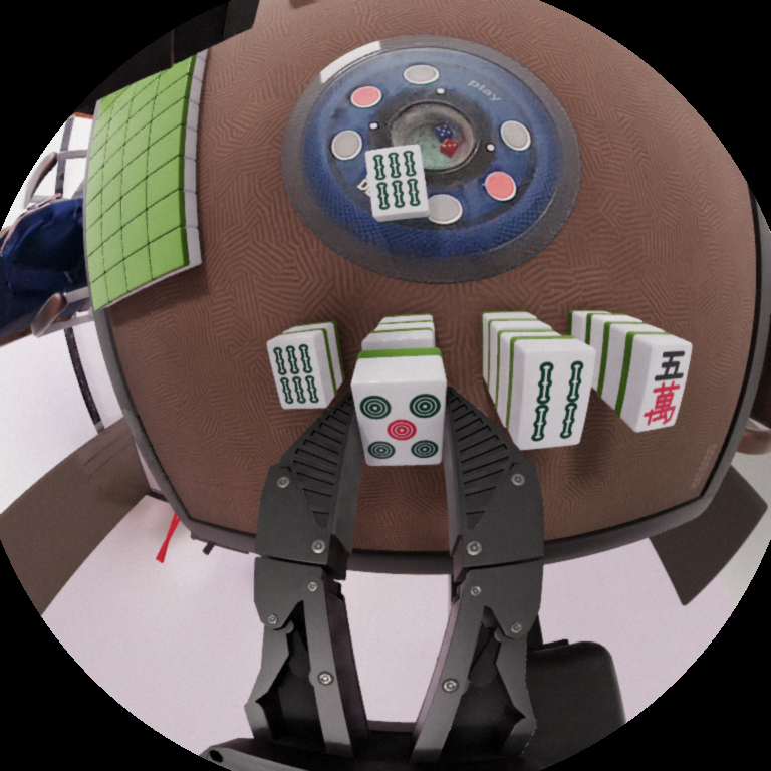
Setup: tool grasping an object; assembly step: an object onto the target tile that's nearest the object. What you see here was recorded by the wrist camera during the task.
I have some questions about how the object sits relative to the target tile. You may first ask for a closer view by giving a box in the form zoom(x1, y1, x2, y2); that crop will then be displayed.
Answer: zoom(300, 300, 480, 480)
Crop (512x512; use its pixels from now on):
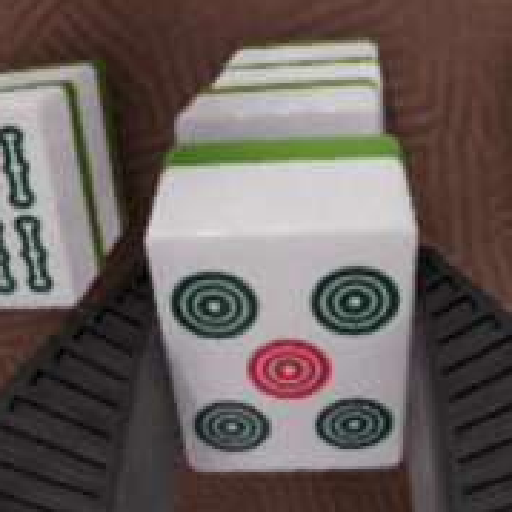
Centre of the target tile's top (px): (285, 244)
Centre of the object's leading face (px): (290, 264)
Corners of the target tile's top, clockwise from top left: (170, 116), (379, 103), (389, 361), (204, 365)
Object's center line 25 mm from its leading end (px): (288, 369)
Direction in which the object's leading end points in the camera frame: [0.06, -0.59, 0.81]
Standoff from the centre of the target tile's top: 9.0 mm
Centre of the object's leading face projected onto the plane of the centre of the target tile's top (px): (295, 244)
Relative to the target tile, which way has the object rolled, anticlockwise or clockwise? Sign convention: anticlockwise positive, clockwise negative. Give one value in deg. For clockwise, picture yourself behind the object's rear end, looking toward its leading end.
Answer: -2
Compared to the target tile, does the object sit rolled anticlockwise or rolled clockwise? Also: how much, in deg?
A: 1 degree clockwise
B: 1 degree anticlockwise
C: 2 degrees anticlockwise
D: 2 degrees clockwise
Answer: D
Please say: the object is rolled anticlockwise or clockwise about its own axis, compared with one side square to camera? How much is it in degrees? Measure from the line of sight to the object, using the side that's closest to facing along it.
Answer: Anticlockwise, 4 degrees
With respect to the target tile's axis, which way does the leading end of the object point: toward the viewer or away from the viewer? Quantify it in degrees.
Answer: Toward, 12 degrees
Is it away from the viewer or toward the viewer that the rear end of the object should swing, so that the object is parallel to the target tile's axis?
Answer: Toward
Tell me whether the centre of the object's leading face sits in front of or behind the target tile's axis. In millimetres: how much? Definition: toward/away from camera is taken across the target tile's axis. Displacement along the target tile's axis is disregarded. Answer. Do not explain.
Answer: In front, 0.5 mm
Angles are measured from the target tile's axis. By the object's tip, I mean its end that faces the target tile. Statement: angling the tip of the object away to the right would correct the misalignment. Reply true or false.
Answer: true
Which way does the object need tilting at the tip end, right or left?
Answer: Right
